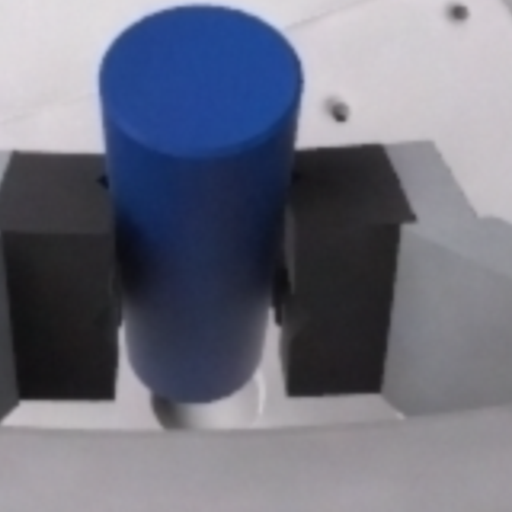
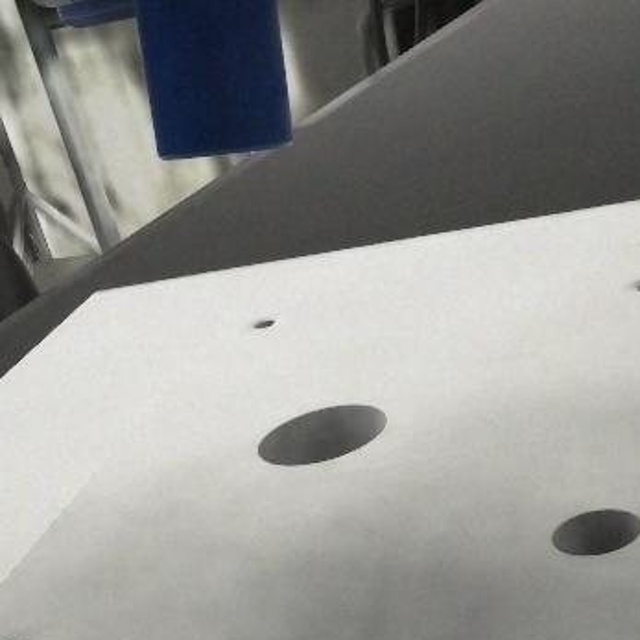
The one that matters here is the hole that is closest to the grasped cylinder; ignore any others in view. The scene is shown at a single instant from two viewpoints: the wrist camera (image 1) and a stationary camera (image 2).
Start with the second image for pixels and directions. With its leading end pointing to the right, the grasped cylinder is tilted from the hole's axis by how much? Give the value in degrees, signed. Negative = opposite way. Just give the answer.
-8.7
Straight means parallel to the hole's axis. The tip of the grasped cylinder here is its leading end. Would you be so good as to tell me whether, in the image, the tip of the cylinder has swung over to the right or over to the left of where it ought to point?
It has swung 8.7° over to the left.
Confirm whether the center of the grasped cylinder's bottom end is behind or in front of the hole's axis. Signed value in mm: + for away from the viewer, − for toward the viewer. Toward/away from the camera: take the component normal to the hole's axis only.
2
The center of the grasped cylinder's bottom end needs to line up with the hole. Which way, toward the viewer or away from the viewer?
toward
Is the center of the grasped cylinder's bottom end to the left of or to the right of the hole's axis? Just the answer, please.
left
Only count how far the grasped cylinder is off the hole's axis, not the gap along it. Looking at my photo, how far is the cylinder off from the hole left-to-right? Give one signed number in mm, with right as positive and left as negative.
-2 mm
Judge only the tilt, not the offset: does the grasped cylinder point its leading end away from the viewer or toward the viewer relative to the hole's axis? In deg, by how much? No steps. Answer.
toward, 9.7°
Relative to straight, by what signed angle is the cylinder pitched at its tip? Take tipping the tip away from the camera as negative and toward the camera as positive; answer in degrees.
+9.7°
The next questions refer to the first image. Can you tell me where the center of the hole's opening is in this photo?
[207, 392]
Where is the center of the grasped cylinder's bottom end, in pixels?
[194, 345]
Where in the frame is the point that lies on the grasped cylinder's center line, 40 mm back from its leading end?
[199, 142]
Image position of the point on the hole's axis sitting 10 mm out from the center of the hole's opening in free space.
[209, 381]
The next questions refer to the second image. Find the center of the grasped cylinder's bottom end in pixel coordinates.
[226, 153]
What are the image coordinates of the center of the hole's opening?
[322, 433]
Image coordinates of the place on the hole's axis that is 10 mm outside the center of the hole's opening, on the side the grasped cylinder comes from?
[301, 359]
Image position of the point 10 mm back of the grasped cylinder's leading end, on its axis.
[214, 60]
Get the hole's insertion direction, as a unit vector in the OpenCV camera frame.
[0.23, 0.84, 0.49]
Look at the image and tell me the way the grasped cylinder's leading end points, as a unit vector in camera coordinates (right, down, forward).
[0.10, 0.94, 0.33]
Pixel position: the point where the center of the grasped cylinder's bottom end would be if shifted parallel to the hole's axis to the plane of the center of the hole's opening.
[308, 432]
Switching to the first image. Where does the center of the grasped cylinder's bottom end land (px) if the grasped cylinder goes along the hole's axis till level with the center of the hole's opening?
[191, 391]
